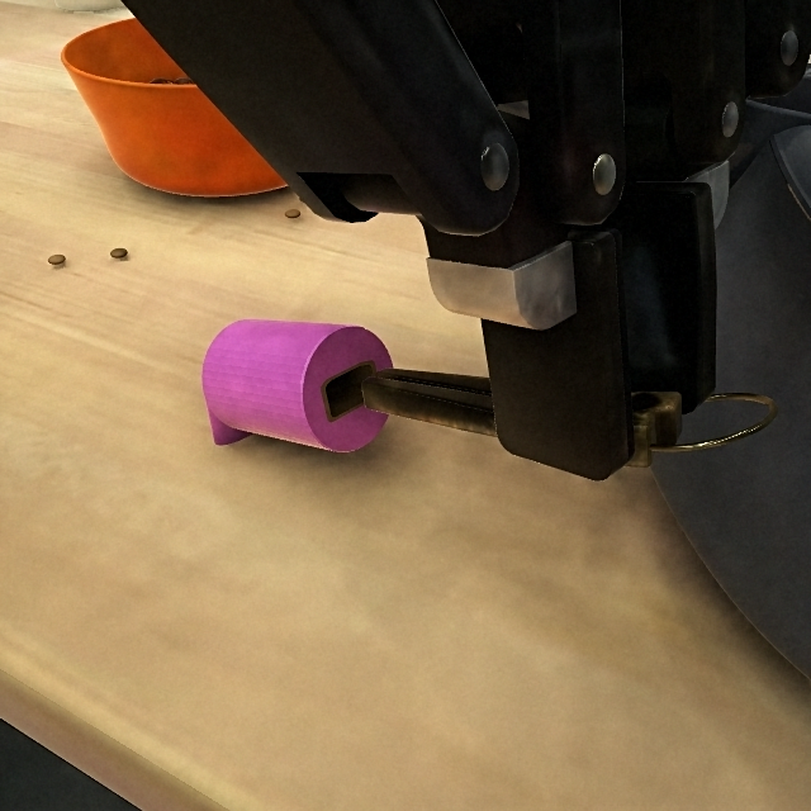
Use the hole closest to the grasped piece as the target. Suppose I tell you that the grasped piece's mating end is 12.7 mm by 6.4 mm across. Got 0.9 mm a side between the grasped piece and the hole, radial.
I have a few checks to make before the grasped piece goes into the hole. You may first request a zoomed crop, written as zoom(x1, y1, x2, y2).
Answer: zoom(250, 220, 540, 510)
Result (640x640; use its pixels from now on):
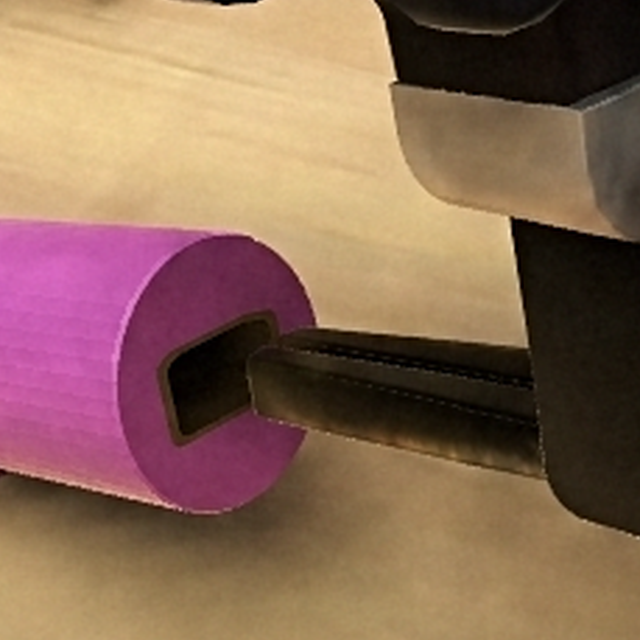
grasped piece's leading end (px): (273, 368)
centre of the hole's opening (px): (224, 374)
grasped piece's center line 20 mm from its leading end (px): (432, 392)
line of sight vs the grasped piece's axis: 46°
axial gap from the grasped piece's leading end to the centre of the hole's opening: 8.9 mm
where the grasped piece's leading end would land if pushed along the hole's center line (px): (211, 359)

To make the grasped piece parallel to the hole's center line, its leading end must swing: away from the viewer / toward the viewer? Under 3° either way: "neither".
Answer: neither

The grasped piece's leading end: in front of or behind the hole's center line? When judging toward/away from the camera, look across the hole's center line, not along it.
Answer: in front

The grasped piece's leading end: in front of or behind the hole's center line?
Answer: in front
